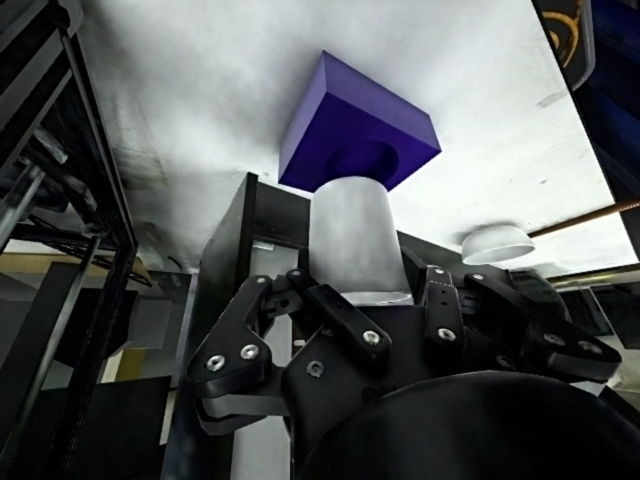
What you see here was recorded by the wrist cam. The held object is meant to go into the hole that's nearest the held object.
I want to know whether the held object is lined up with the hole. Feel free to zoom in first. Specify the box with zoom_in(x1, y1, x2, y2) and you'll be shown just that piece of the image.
zoom_in(220, 110, 490, 380)
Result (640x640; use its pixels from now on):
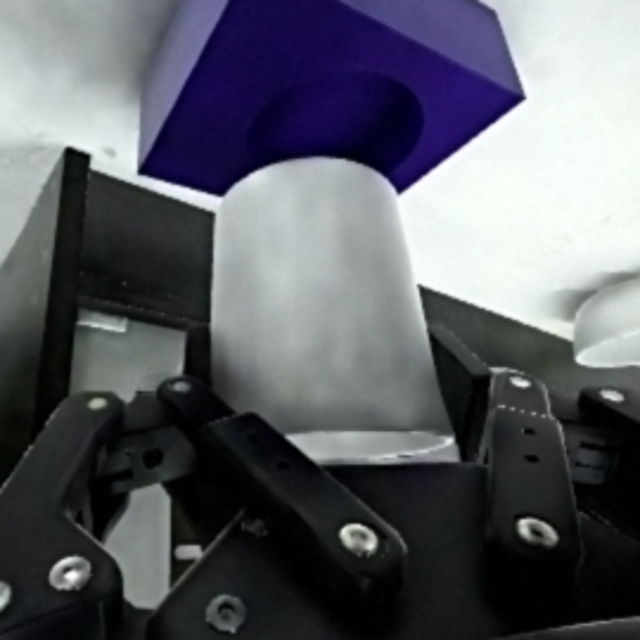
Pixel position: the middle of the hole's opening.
(332, 142)
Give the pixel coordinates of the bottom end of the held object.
(304, 209)
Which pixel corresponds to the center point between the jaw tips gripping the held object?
(309, 343)
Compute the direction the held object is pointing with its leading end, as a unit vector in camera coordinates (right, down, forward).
[-0.02, -0.92, 0.38]
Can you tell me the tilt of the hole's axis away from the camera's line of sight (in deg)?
50 degrees
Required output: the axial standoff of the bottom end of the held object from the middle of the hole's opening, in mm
30.0 mm
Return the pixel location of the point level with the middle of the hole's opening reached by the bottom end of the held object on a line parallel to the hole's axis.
(297, 142)
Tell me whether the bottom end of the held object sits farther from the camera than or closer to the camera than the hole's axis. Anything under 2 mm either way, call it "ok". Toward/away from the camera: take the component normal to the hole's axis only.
Closer
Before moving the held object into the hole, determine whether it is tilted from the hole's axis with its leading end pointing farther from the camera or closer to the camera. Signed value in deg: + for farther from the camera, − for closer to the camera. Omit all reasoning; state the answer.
-1
